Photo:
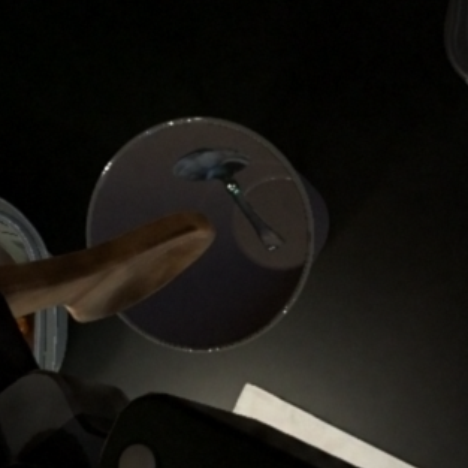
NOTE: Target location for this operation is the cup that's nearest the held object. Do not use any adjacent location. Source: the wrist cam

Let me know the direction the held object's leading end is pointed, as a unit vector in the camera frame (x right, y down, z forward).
[0.31, -0.07, 0.95]
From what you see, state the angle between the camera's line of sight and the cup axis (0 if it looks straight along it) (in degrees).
17 degrees
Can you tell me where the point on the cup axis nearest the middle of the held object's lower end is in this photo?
(154, 242)
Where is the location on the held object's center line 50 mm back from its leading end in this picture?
(136, 272)
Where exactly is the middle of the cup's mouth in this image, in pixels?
(193, 236)
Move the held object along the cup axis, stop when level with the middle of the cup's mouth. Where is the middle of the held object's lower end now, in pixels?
(214, 253)
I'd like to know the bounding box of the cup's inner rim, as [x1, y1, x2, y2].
[89, 121, 308, 347]
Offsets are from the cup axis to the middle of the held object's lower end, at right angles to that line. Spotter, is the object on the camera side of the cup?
Yes
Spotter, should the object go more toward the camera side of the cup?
No
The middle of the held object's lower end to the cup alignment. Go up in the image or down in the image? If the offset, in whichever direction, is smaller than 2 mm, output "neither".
up
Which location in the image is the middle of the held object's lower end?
(178, 261)
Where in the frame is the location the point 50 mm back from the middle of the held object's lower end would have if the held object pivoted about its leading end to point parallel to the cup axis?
(127, 274)
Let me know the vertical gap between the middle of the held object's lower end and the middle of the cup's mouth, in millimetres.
47.1 mm
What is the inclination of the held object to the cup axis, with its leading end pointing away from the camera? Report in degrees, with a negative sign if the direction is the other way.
4
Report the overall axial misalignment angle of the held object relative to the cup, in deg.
4 degrees
